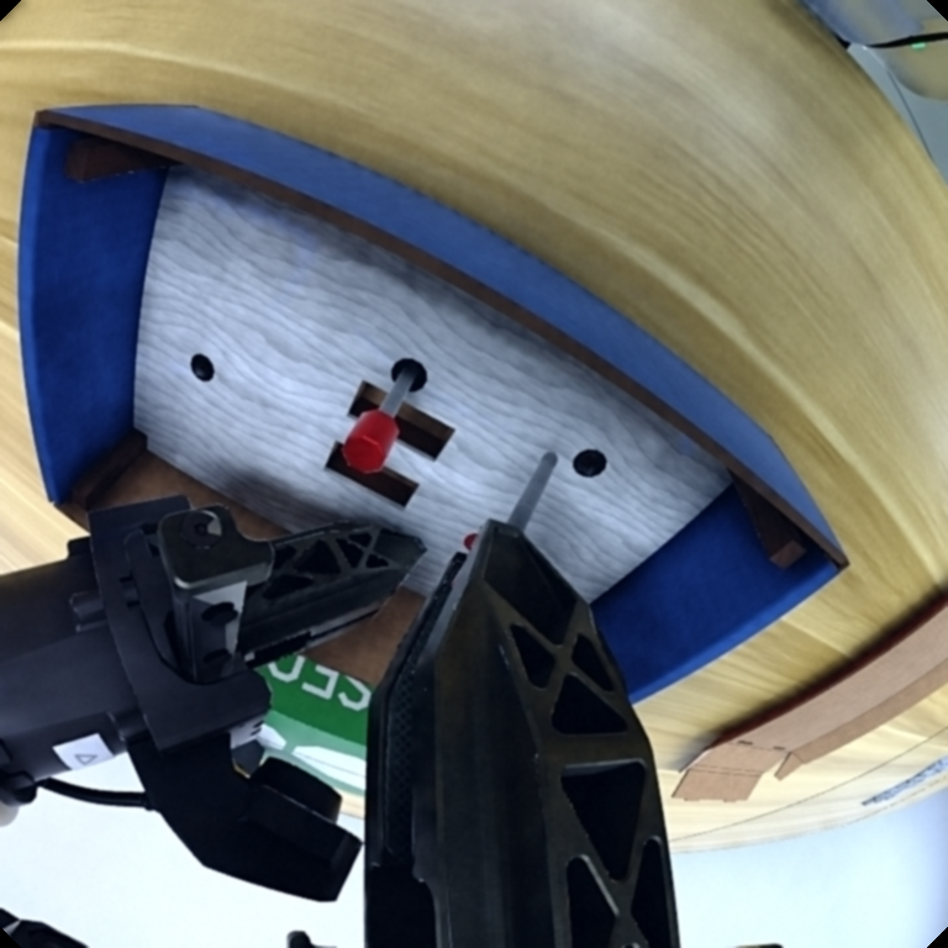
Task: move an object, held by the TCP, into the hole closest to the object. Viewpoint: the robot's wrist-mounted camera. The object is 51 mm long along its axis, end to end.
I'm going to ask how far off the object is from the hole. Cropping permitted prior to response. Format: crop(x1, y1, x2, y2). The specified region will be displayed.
crop(430, 290, 660, 520)
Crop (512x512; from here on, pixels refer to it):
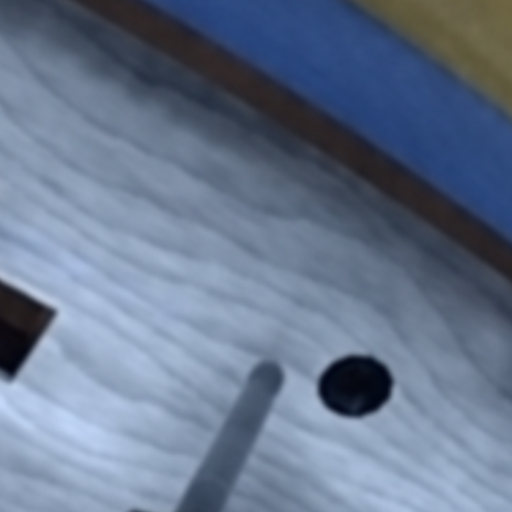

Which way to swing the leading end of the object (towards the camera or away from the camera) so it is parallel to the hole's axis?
Towards

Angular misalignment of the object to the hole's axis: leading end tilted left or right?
Right

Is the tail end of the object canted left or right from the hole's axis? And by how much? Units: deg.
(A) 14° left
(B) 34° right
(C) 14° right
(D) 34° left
A

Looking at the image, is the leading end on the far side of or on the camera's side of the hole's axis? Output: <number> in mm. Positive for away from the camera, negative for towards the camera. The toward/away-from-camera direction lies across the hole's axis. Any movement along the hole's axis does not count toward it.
-14.5

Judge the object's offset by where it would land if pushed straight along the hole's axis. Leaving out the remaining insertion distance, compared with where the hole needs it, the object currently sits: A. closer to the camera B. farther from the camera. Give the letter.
A
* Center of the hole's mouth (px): (355,386)
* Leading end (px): (273,365)
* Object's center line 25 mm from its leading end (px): (210,488)
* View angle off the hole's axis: 36°
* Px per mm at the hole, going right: 7.5
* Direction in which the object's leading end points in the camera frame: [0.37, -0.49, 0.79]
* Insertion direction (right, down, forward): [0.12, -0.60, 0.79]
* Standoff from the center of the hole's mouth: 14.4 mm
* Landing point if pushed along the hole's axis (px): (270,299)
